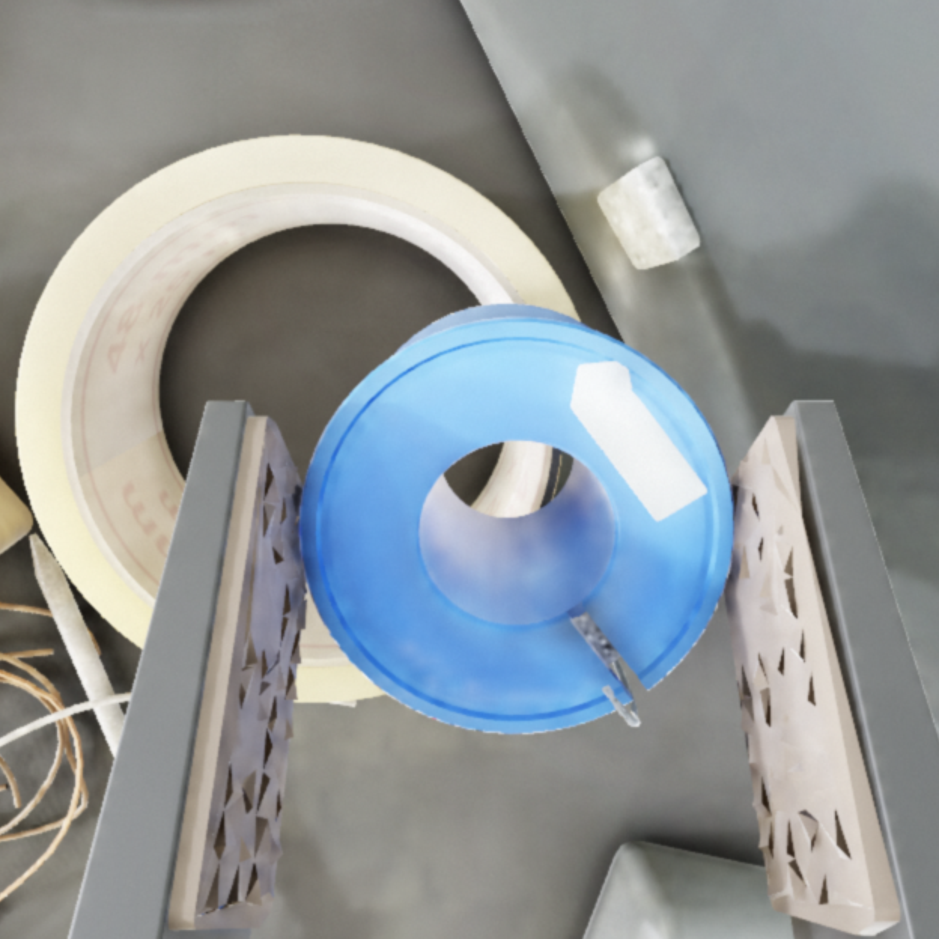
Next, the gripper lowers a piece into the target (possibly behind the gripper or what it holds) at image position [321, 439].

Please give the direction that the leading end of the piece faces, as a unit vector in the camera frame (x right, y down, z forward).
[-0.01, -0.22, 0.97]

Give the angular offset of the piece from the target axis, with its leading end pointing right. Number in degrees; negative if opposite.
6

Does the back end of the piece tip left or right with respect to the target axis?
left

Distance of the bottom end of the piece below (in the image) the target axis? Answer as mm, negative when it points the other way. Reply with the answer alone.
2.1

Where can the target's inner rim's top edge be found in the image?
(310, 192)

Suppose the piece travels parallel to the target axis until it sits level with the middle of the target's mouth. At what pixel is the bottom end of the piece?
(502, 447)

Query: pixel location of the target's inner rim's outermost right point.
(553, 434)

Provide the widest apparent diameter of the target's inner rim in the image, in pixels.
482

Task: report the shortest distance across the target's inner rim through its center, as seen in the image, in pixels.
461

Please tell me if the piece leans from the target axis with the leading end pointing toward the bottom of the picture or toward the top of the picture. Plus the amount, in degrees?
1° up

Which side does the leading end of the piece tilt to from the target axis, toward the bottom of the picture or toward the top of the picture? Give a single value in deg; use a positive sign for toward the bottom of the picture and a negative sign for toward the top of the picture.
-1

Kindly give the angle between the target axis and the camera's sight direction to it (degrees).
12

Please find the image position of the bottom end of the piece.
(506, 453)
